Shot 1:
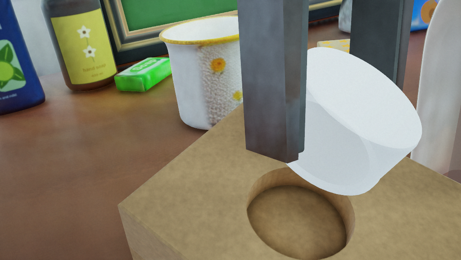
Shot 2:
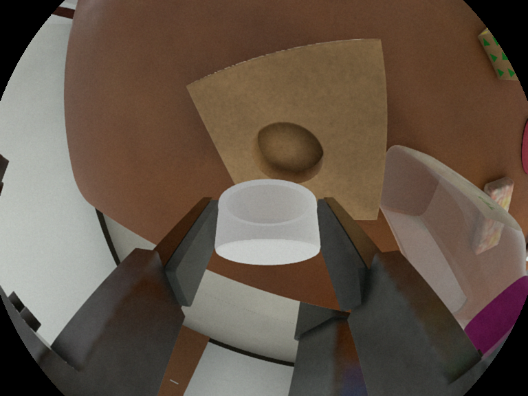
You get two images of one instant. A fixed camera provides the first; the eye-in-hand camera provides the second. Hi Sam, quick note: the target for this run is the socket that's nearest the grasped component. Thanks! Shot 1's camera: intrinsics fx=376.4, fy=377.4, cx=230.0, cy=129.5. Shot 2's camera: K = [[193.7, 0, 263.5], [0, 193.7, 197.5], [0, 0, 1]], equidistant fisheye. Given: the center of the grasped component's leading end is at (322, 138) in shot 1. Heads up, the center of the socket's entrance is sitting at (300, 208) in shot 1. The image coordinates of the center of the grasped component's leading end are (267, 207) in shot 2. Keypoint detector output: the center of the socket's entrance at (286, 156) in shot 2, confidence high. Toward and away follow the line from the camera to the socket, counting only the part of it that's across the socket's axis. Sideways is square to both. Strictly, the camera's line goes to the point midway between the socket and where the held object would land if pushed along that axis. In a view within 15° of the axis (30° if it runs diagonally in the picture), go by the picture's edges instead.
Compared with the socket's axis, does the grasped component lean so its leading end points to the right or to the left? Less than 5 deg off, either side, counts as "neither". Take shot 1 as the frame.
Left
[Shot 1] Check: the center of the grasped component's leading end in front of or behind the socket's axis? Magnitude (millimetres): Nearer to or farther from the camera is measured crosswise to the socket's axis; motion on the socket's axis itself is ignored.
0.1 mm in front
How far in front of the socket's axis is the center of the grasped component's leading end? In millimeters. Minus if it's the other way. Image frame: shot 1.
+0.1
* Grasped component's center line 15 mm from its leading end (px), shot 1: (350, 105)
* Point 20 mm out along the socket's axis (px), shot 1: (310, 175)
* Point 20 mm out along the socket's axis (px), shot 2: (278, 179)
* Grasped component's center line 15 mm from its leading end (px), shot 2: (267, 242)
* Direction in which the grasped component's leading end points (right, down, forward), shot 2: [0.01, -0.86, 0.50]
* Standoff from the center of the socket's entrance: 38.1 mm
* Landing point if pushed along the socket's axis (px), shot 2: (286, 156)
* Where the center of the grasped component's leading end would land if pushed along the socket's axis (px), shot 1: (300, 209)
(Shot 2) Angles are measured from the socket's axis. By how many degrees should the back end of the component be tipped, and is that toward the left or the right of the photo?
18°, toward the left.
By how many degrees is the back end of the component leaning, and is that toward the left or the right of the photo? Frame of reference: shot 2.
18°, toward the right.
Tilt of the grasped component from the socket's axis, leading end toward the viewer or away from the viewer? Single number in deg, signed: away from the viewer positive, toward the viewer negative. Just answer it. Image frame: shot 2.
-9
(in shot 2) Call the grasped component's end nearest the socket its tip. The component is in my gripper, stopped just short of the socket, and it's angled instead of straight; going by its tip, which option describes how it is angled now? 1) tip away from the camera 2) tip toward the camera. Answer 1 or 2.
2
